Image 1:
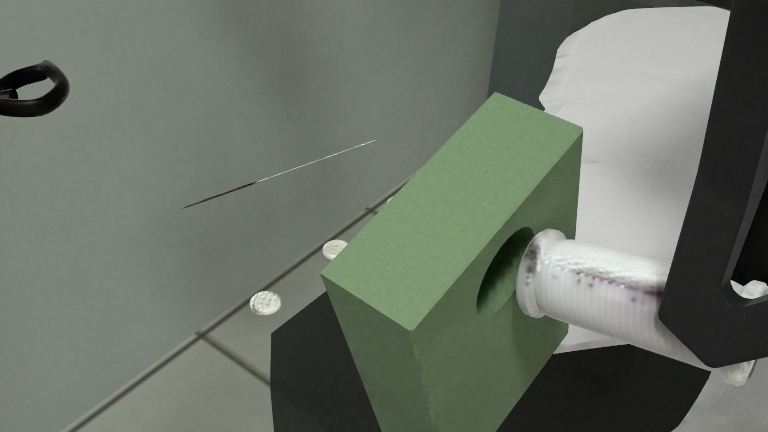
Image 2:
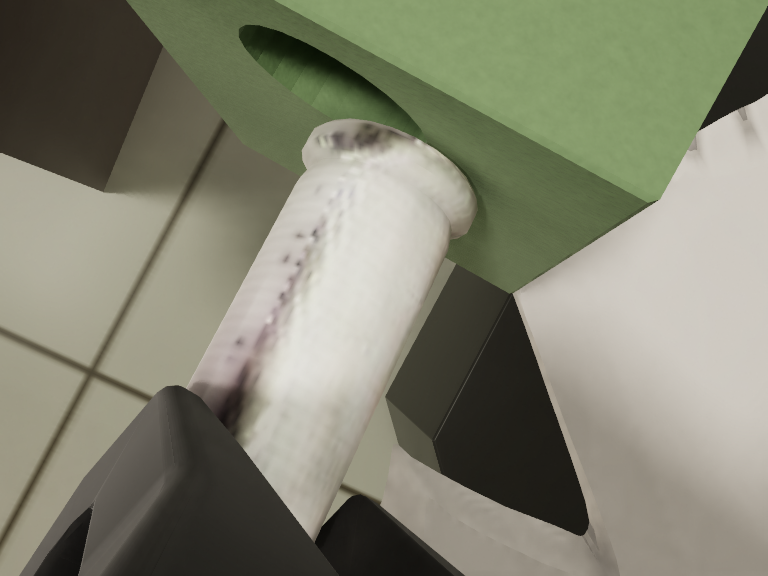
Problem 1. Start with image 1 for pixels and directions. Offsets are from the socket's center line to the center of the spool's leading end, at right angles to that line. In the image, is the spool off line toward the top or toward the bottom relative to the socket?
Toward the top
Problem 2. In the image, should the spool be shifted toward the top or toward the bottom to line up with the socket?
Toward the bottom
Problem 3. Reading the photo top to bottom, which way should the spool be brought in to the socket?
Toward the bottom
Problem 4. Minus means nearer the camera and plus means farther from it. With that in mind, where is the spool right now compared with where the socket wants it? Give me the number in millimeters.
+12 mm
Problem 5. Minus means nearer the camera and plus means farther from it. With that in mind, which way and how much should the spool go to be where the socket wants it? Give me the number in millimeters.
-12 mm
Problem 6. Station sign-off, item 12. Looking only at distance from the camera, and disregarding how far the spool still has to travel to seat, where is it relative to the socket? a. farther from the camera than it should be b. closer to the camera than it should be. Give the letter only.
a
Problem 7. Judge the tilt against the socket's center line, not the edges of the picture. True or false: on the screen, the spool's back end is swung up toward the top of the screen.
True
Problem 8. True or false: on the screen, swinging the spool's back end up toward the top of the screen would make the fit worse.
True
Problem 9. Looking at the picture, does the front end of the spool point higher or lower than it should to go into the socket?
lower
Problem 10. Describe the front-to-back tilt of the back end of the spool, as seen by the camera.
Leaning toward the camera
